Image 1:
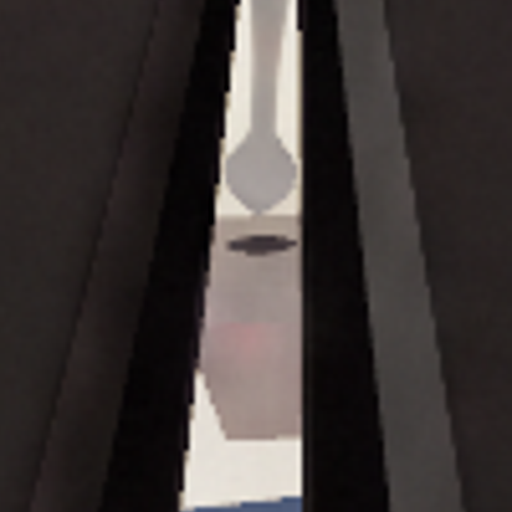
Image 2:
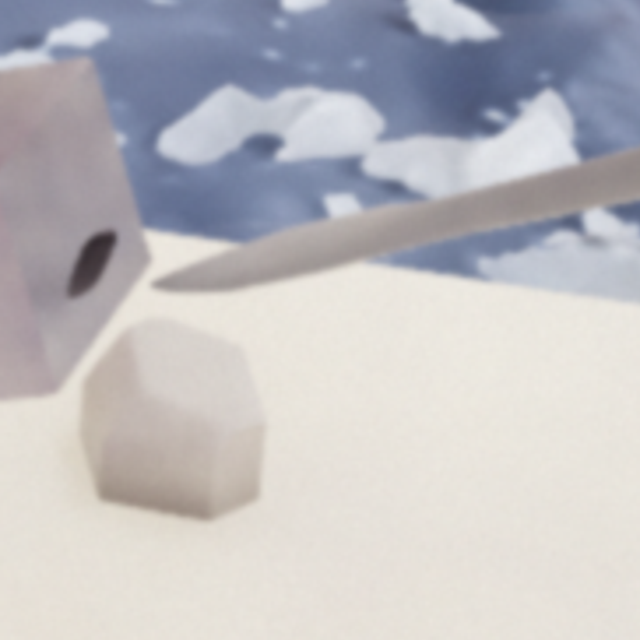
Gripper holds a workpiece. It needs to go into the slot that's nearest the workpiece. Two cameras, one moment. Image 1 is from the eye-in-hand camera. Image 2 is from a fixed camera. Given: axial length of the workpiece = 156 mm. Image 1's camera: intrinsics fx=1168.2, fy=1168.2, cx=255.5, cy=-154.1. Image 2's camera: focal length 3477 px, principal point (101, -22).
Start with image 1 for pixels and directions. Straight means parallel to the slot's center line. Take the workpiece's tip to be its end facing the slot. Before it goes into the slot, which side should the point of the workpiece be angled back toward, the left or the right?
It should be angled back toward the right.
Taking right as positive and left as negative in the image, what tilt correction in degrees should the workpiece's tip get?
7°
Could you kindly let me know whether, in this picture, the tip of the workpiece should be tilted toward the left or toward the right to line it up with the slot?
The tip should be tilted toward the right.
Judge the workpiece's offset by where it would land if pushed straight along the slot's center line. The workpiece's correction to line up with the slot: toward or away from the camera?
Toward
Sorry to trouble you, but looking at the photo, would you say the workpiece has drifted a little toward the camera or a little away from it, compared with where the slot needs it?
away
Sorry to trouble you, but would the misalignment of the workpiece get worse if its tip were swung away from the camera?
Yes
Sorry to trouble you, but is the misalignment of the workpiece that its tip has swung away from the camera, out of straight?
Yes
